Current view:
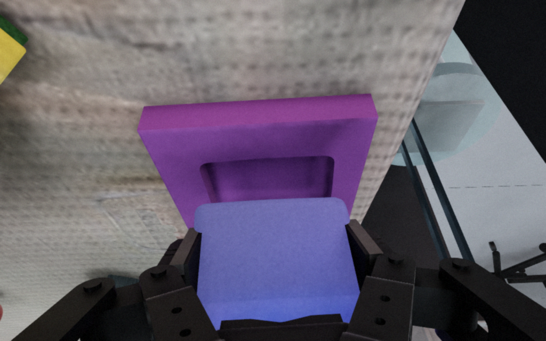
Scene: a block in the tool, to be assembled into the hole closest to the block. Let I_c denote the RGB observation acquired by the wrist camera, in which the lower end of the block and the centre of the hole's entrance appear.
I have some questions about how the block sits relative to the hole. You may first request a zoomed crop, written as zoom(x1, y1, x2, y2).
zoom(30, 21, 350, 341)
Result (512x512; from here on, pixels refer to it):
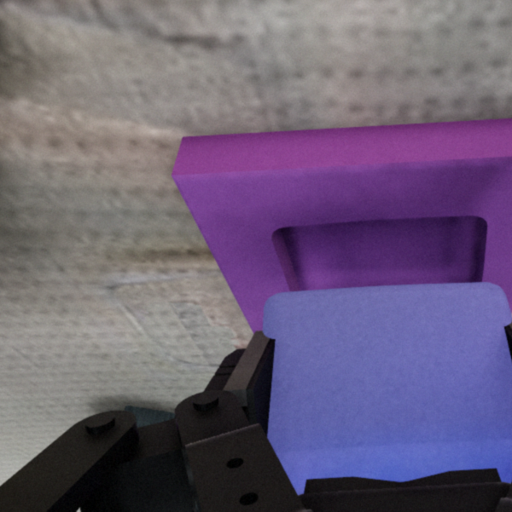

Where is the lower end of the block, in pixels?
(387, 338)

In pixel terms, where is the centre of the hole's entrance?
(385, 281)

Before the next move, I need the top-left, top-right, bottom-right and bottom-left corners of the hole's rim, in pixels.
(266, 225), (494, 213), (474, 322), (304, 331)

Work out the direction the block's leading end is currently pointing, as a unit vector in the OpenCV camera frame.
[-0.05, -0.79, 0.61]

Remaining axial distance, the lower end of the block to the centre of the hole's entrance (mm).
26.0 mm

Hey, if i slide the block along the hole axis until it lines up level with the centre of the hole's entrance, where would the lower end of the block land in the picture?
(385, 273)

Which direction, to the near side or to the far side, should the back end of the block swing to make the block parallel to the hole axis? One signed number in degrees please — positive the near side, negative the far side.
-0.1

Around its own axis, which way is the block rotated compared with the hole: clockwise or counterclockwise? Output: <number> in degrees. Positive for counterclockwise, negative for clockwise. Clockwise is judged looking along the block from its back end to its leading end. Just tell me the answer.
-2.0

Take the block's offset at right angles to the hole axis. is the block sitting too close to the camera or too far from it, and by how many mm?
too close to the camera, 5.0 mm

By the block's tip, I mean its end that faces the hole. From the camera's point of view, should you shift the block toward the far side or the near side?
The far side
